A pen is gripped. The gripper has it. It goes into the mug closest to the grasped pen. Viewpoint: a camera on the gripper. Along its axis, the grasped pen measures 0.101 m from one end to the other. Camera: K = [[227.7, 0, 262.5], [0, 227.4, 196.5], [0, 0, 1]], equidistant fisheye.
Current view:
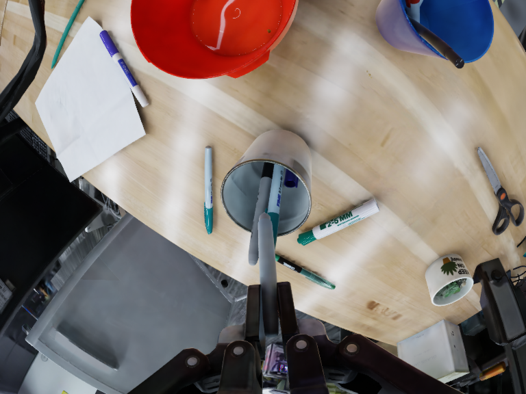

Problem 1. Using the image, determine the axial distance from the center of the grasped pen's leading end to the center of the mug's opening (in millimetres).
6 mm

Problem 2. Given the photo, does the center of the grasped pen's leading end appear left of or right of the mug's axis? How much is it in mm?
Right, 2 mm

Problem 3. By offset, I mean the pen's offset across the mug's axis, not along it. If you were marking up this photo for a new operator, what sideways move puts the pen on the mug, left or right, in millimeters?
Left, 2 mm

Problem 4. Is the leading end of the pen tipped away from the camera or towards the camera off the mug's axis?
Away

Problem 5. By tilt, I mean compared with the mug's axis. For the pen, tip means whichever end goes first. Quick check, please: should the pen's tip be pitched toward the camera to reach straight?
Yes

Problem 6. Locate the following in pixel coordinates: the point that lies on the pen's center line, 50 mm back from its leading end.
[267, 259]

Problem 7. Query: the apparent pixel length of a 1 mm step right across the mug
1.3

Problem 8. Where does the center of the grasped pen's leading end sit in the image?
[264, 212]

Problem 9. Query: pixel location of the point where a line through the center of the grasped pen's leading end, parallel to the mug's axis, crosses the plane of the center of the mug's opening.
[265, 208]

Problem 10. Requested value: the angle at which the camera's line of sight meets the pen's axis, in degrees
36°

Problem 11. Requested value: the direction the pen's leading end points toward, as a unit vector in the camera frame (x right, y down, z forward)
[-0.03, -0.52, 0.85]

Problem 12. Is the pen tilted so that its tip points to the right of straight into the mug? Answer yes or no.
no

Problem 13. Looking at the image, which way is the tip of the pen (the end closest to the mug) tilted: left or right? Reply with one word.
left

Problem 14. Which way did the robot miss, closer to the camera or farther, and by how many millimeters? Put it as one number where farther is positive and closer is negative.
+5 mm

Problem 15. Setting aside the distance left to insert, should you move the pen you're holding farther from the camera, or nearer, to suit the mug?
Nearer

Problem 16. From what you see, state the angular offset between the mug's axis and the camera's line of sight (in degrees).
36°
